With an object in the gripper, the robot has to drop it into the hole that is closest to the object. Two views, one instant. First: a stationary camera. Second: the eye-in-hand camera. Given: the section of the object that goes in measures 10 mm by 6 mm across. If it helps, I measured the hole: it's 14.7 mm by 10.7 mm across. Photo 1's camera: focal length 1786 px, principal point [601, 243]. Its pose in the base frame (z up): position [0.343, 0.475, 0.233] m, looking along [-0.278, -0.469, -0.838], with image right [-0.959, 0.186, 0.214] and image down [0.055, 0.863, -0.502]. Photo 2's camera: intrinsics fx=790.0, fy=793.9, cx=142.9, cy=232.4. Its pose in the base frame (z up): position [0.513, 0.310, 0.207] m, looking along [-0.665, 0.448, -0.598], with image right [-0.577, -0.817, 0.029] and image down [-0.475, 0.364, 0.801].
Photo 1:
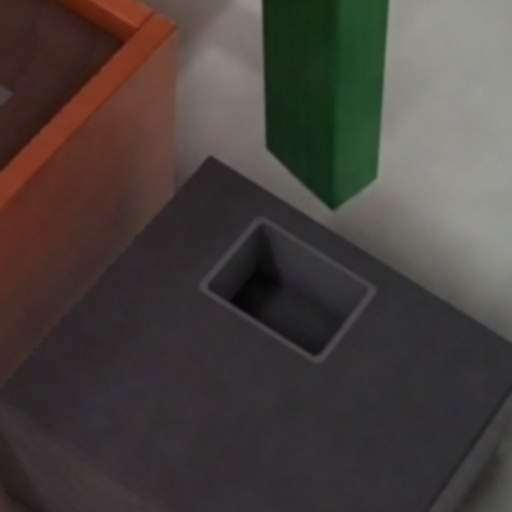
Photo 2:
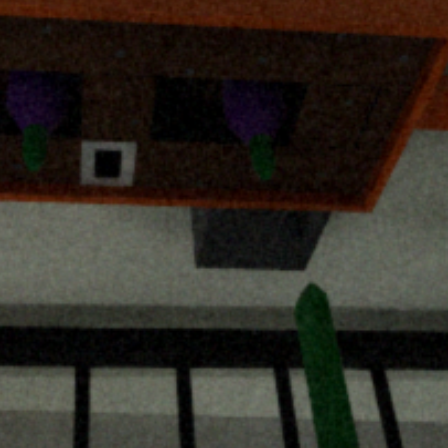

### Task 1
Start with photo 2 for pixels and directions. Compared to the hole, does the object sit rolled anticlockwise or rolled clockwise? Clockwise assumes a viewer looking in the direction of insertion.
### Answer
clockwise
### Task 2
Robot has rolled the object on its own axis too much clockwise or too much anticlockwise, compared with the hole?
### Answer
clockwise
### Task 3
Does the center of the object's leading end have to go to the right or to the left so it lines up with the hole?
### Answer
right
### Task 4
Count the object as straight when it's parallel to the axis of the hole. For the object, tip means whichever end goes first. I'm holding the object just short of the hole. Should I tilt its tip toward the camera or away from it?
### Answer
Toward the camera.
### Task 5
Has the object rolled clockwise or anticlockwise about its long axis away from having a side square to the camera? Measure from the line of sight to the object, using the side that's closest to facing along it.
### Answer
clockwise
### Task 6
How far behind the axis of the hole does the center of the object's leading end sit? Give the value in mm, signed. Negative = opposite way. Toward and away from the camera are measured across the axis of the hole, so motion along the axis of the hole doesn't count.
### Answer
1.9
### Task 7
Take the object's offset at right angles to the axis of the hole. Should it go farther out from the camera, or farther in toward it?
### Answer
Farther in toward the camera, 1.9 mm.
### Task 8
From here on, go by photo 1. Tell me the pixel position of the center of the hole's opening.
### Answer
[288, 288]
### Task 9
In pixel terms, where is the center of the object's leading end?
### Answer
[321, 189]
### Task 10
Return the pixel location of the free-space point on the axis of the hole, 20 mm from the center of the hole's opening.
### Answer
[302, 193]
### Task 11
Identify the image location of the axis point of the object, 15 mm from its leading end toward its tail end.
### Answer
[322, 100]
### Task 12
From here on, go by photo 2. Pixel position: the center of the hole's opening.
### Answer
[298, 222]
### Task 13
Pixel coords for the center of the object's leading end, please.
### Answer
[307, 288]
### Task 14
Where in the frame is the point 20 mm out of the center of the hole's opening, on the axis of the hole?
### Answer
[308, 276]
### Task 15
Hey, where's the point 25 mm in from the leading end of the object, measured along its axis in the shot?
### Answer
[321, 360]
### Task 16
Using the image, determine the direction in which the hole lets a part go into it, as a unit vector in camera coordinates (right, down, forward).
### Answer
[-0.03, -0.80, 0.60]
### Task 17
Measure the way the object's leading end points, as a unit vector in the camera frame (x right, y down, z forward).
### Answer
[-0.02, -0.75, 0.66]
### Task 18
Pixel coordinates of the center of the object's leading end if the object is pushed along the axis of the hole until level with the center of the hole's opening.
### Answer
[296, 226]
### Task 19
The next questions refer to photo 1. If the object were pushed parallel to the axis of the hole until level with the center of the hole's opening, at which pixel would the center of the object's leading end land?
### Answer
[304, 298]
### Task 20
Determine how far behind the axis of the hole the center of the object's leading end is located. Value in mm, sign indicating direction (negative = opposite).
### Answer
-1.0
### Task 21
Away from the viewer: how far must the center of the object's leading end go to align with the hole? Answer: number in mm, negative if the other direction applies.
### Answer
1.0
